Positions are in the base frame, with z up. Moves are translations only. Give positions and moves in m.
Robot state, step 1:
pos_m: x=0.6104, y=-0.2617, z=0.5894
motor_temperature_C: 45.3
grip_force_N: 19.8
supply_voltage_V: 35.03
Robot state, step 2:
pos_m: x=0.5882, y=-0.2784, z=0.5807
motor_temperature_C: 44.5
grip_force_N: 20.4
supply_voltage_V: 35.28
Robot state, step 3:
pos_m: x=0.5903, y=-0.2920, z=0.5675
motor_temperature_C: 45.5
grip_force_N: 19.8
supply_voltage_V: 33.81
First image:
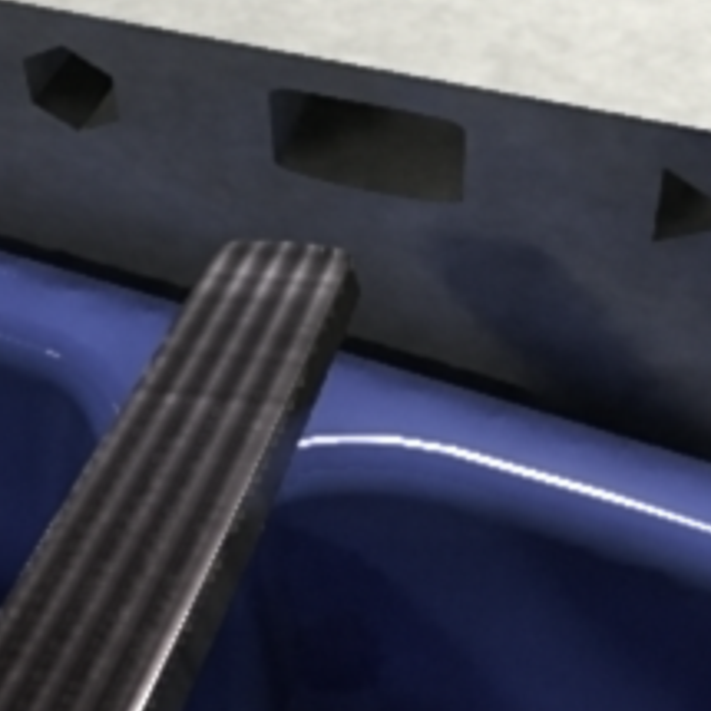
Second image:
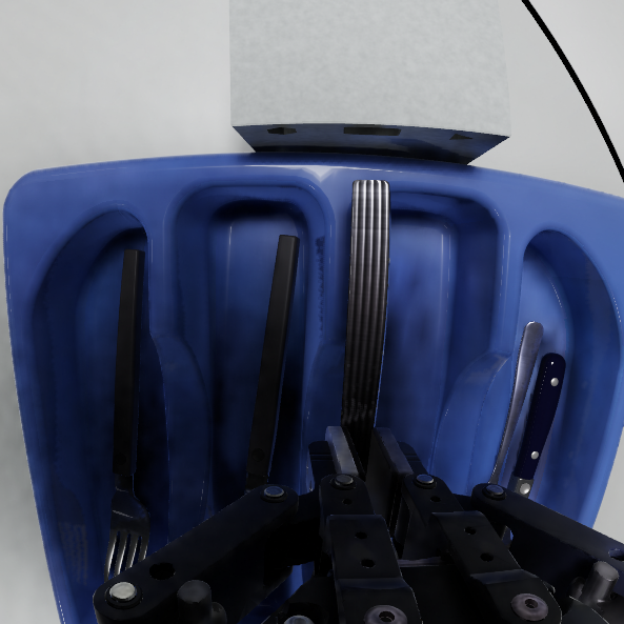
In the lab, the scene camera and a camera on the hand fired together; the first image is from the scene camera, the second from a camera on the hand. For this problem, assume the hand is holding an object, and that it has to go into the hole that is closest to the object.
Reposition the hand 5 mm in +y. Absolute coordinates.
x=0.5903, y=-0.2870, z=0.5675
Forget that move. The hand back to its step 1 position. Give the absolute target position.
x=0.6104, y=-0.2617, z=0.5894
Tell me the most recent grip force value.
19.8 N
